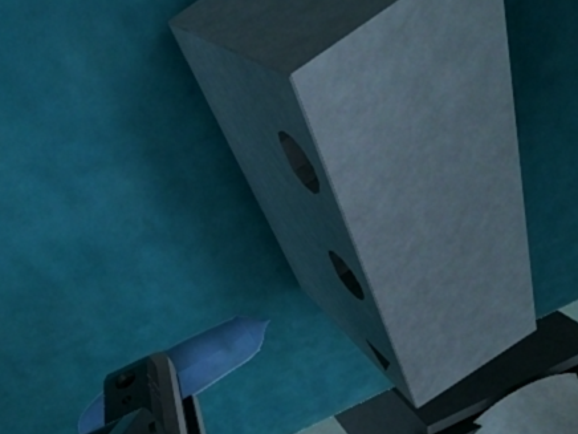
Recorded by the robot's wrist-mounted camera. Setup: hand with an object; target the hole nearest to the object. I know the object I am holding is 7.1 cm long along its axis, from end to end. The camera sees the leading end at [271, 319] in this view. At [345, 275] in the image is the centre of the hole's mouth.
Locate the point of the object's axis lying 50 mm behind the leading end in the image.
[135, 398]

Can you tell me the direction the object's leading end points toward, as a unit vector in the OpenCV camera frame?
[0.86, -0.50, 0.02]

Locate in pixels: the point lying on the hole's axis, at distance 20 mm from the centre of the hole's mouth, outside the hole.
[292, 311]

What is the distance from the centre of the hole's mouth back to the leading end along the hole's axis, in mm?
26.3 mm

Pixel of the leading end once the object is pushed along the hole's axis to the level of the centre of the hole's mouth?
[339, 272]

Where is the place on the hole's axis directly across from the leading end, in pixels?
[275, 323]

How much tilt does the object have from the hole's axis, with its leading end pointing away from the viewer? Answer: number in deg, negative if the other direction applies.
3

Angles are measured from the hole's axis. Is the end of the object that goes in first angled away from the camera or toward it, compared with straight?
away

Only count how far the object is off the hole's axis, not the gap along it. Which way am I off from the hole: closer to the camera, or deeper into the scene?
Deeper into the scene.

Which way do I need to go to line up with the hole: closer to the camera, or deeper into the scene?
Closer to the camera.

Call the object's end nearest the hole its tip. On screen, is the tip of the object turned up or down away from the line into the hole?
down
